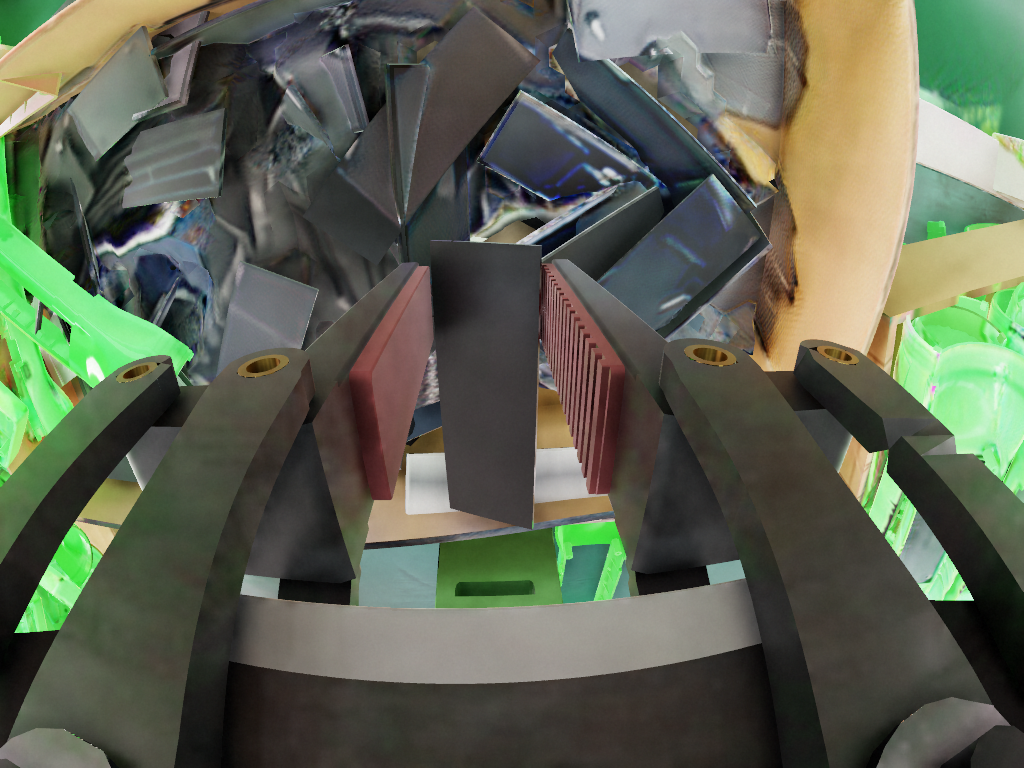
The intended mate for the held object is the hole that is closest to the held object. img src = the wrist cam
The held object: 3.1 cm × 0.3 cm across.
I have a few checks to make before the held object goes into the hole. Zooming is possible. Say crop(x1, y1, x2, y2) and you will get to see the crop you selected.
crop(240, 90, 830, 680)
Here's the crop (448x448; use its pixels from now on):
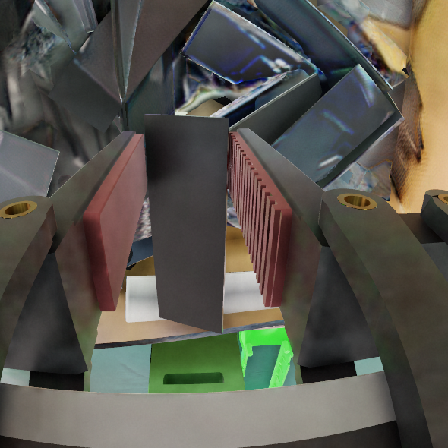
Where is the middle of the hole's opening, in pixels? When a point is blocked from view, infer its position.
[193, 378]
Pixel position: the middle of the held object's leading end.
[190, 323]
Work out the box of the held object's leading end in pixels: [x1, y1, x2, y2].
[159, 313, 223, 333]
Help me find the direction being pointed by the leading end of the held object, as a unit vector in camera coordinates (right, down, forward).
[0.00, 0.89, 0.45]
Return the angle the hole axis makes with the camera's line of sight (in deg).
33
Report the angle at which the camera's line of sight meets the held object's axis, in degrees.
47
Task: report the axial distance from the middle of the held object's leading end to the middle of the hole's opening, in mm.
59.0
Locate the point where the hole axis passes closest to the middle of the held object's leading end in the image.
[190, 311]
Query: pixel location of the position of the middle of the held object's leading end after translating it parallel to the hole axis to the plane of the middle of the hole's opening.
[193, 389]
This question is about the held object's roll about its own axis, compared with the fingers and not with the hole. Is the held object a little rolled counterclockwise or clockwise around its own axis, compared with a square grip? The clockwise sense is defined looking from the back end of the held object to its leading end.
Clockwise
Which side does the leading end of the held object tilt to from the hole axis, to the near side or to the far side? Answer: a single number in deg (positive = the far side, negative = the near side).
-5
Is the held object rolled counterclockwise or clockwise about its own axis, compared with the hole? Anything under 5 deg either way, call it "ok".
Clockwise
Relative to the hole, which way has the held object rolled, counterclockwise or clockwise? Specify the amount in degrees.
23 deg clockwise
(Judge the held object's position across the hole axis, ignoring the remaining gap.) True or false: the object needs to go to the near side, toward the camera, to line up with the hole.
False
